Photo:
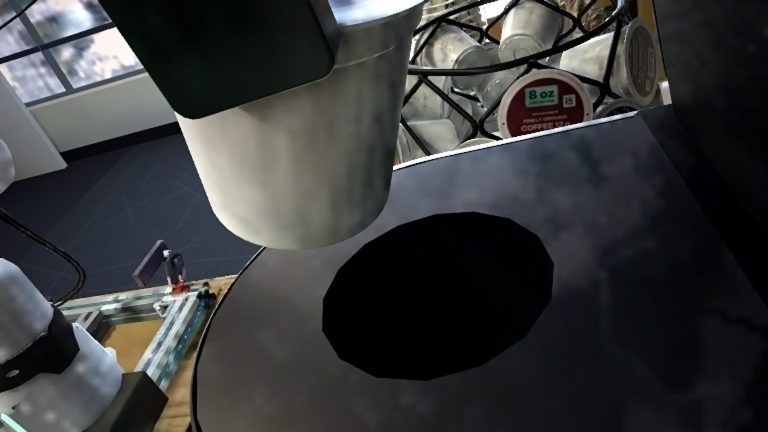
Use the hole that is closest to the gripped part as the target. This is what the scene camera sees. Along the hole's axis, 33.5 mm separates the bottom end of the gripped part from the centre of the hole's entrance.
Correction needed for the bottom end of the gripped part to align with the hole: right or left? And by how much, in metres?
right, 0.0195 m
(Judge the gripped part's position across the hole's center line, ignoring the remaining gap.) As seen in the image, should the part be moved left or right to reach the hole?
Right
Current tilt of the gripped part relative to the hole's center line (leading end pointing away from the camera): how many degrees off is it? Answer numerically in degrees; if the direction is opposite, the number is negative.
+13.0
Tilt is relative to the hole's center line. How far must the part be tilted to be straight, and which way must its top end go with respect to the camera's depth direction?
13.0 degrees, top end away from the camera
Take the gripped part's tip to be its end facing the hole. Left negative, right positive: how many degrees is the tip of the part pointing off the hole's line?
-15.3°
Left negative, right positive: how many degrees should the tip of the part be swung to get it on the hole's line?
15.3°
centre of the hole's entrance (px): (431, 283)
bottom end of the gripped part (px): (301, 193)
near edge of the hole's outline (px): (475, 369)
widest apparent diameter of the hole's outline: 239 px
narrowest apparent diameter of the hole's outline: 159 px
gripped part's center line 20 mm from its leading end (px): (293, 107)
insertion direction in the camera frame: [0.29, 0.80, 0.53]
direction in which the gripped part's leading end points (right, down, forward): [-0.03, 0.74, 0.67]
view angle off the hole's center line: 49.4°
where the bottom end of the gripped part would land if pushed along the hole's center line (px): (353, 307)
